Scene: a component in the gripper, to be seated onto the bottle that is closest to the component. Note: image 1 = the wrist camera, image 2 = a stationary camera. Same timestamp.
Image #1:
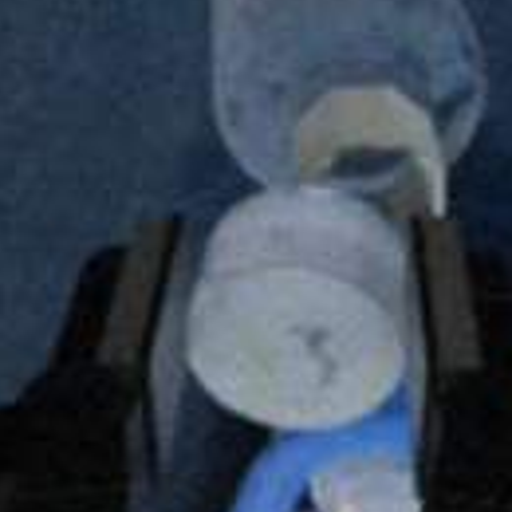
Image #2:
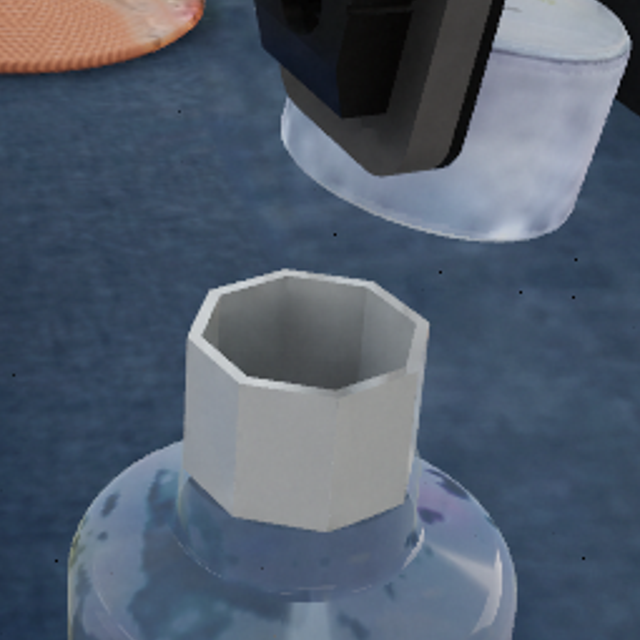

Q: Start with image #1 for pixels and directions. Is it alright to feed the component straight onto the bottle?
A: No. Swing the component's back end 10 degrees right and 6 degrees away from the camera, pivoting on its leading end. Move the component 12 mm right and 3 mm away from the camera. Then push it straight on.
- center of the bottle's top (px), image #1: (371, 203)
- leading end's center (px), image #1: (308, 267)
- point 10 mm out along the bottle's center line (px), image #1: (378, 240)
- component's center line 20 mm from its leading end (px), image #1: (294, 348)
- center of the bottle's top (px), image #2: (311, 328)
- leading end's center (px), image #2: (423, 172)
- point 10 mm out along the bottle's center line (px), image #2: (317, 250)
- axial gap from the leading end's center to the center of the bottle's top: 17 mm
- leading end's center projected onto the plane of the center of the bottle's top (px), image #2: (408, 307)
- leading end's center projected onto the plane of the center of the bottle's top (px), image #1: (300, 201)
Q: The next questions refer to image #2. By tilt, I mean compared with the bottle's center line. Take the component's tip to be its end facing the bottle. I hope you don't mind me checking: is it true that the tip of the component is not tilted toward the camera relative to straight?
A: No
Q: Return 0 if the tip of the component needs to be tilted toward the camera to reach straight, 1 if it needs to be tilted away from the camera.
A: 1
